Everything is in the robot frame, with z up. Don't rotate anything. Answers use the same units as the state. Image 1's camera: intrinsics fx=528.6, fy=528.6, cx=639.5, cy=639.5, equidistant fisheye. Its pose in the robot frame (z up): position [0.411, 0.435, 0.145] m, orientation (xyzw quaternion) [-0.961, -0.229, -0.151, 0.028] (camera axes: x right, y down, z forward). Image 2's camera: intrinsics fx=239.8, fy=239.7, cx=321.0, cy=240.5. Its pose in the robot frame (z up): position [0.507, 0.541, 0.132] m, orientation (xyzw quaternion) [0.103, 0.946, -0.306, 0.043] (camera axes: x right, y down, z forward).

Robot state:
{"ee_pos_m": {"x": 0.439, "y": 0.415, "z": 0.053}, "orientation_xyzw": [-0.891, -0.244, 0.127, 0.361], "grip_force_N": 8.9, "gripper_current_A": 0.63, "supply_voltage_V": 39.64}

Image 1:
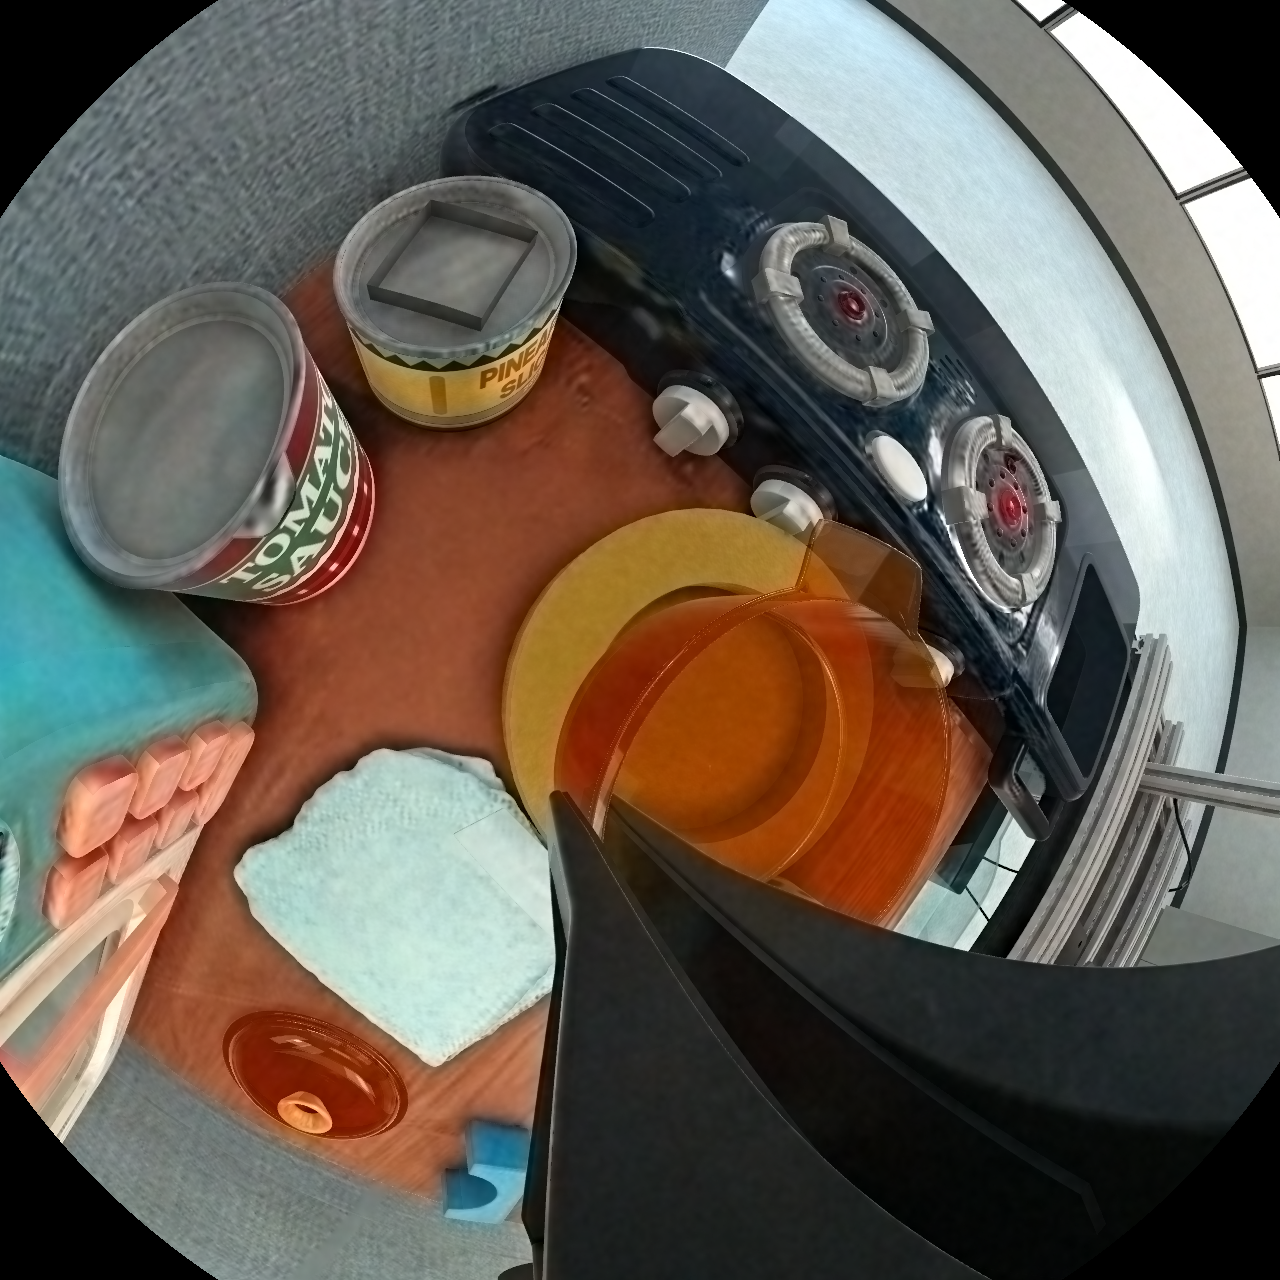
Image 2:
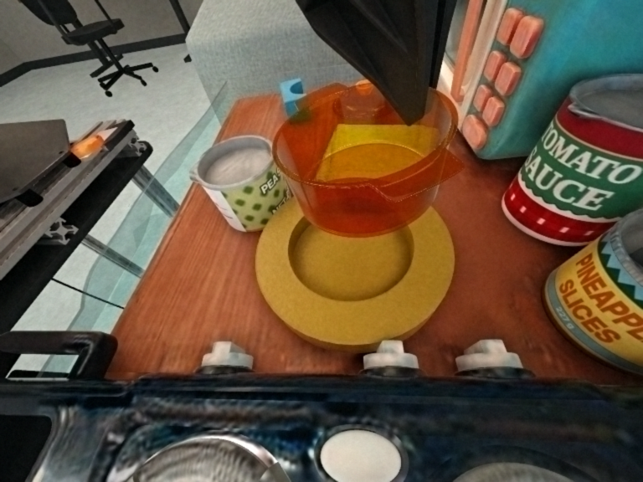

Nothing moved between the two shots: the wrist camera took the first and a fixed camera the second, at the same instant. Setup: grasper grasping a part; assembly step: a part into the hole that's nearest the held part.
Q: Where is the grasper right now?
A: {"x": 0.439, "y": 0.415, "z": 0.053}
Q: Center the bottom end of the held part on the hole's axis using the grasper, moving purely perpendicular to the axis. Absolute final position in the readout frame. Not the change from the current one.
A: {"x": 0.454, "y": 0.428, "z": 0.053}
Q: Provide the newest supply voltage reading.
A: 39.64 V
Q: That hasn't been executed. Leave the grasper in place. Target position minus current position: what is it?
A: {"x": 0.000, "y": 0.000, "z": 0.000}
